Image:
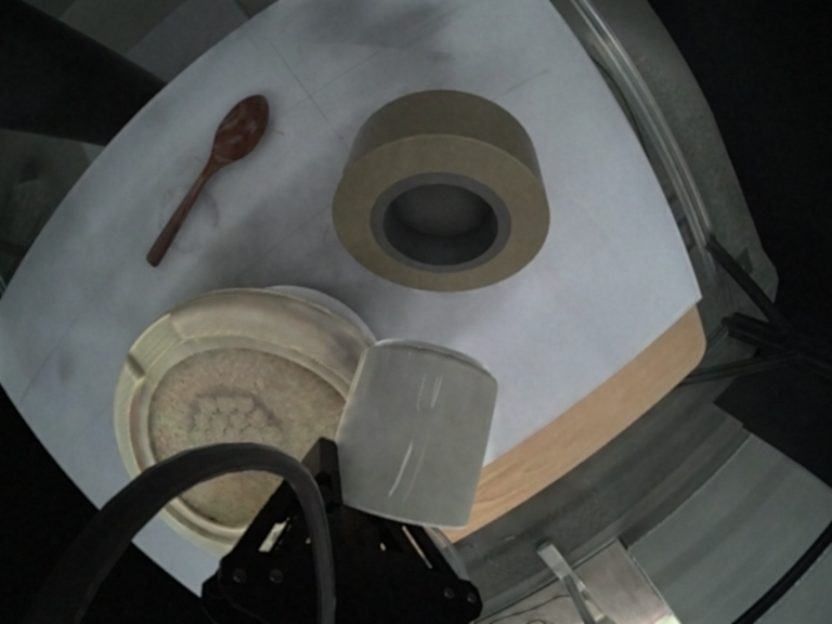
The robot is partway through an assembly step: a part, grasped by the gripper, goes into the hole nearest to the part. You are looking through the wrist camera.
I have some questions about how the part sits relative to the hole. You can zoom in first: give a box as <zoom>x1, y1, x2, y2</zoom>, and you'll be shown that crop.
<zoom>250, 140, 720, 610</zoom>
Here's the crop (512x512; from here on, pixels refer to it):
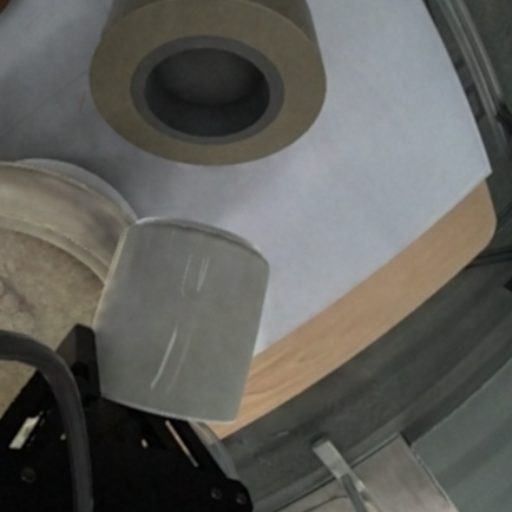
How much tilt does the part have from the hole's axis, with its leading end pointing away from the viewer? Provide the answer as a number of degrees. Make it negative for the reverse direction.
-10
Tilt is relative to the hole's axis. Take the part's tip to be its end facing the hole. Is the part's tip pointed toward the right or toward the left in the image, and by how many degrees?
Toward the right, 10°
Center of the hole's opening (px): (207, 97)
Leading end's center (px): (198, 242)
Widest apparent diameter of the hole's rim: 126 px
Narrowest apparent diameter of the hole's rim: 89 px
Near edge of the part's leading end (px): (197, 221)
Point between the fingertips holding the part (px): (92, 334)
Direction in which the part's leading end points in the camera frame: [0.25, -0.89, 0.37]
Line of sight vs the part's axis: 75°
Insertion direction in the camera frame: [0.08, -0.84, 0.54]
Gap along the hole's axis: 83 mm
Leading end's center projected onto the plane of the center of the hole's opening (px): (206, 97)
